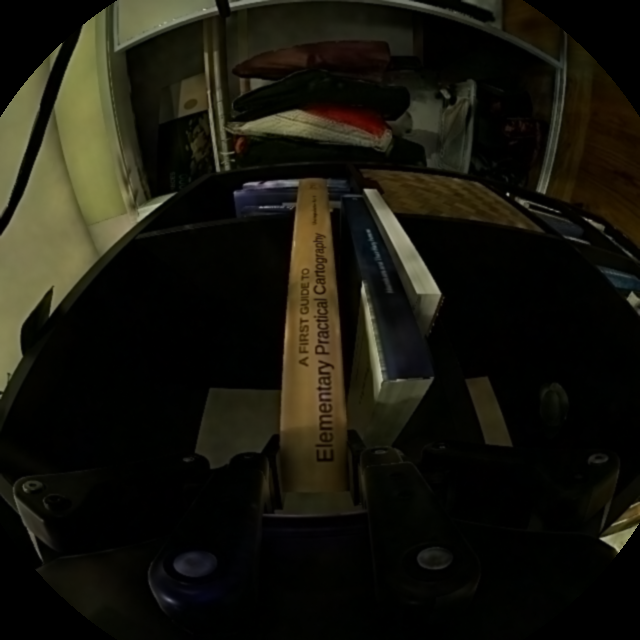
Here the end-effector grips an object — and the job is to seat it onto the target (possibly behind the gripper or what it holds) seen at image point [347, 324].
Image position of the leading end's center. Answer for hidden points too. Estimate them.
(332, 334)
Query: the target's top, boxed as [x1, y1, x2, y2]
[338, 194, 381, 471]
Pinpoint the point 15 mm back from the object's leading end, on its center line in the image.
(314, 334)
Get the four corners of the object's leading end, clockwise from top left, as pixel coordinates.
(326, 178), (350, 491), (334, 487), (326, 291)
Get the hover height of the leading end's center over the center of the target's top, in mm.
16.1
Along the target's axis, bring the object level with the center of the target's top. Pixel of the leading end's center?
(351, 333)
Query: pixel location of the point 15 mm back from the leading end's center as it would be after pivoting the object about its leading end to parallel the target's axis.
(314, 334)
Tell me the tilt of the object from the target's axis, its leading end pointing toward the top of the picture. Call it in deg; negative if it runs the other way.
0
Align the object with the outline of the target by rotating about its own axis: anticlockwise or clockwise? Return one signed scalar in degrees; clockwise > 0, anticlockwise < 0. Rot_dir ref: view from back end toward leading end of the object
-9
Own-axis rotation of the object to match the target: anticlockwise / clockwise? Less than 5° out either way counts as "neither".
Anticlockwise
